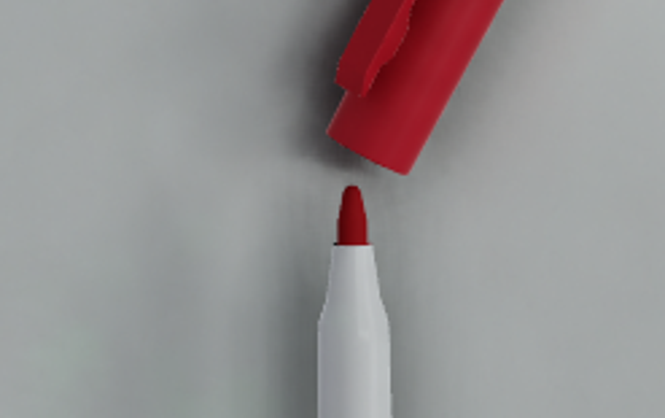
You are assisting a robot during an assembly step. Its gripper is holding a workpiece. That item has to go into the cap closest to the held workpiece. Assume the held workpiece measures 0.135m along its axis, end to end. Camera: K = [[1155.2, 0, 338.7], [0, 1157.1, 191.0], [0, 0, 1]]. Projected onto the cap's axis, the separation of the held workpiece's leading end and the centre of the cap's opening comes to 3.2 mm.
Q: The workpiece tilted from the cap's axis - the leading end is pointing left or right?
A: left
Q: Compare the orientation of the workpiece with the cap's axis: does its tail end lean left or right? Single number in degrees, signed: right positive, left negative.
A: 28
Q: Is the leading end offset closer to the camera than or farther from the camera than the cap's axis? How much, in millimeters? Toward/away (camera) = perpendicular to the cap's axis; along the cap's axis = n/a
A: Hard to tell from this view: somewhere between 16.0 mm closer and 1.0 mm farther. A closer look or another angle would help.
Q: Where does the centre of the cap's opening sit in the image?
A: x=366, y=154
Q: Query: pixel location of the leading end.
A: x=351, y=184
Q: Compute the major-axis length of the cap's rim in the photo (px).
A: 80 px
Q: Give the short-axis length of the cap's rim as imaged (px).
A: 6 px
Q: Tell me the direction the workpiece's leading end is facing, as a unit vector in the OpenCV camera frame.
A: [-0.01, -0.99, -0.10]
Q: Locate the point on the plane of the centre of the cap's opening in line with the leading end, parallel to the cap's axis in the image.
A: x=365, y=159
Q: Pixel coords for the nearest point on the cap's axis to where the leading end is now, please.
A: x=354, y=179
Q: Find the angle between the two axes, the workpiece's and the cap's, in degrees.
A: 28 degrees
